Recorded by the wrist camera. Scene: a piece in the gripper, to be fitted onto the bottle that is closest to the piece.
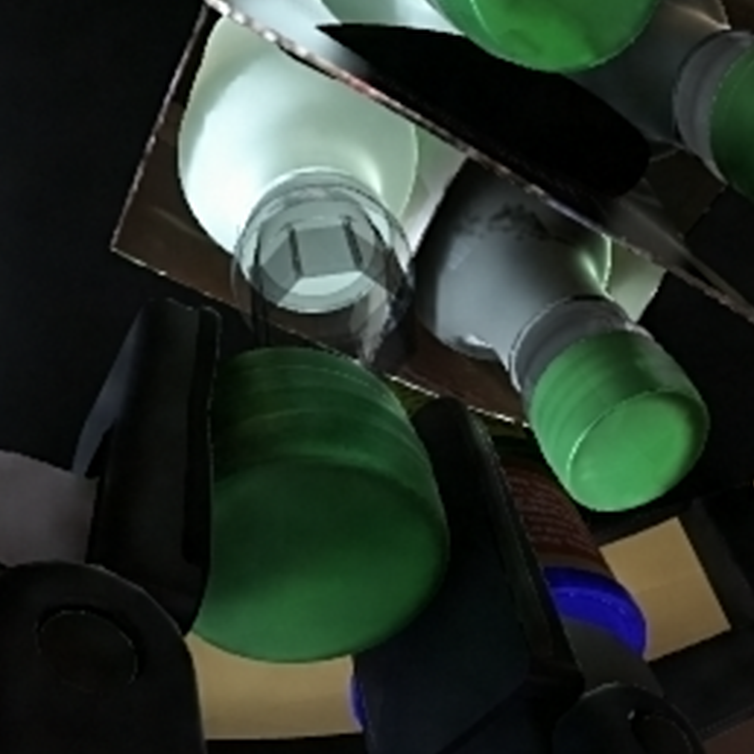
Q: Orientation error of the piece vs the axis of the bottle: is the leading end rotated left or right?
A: left
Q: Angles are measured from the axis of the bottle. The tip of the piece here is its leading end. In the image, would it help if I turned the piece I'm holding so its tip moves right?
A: Yes
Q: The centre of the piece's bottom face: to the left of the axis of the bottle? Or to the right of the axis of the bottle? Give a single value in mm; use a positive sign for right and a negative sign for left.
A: -7.8
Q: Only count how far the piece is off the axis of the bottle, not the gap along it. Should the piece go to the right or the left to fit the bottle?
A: It should go to the right.
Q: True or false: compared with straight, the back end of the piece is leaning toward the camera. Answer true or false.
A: true
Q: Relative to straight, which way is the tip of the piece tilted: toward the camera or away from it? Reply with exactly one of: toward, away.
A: away
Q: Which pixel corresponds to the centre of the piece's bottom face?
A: (283, 453)
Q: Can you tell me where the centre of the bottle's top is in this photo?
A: (336, 335)
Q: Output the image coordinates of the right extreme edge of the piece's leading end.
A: (410, 429)
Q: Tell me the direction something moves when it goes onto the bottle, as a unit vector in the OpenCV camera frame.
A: [-0.15, -0.34, 0.93]
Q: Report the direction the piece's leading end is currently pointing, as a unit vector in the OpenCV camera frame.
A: [-0.19, -0.27, 0.94]
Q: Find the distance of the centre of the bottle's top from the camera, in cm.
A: 9.6 cm
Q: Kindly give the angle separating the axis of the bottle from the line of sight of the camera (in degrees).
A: 32
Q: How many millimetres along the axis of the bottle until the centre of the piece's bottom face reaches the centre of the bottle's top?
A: 21.1 mm
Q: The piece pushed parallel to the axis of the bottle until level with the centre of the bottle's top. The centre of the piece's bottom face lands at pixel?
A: (272, 341)
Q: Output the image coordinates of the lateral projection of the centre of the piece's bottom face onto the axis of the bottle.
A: (361, 445)
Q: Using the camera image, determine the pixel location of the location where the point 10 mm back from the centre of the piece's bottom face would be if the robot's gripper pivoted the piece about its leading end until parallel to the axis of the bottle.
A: (290, 524)
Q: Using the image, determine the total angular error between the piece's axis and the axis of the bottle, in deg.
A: 5
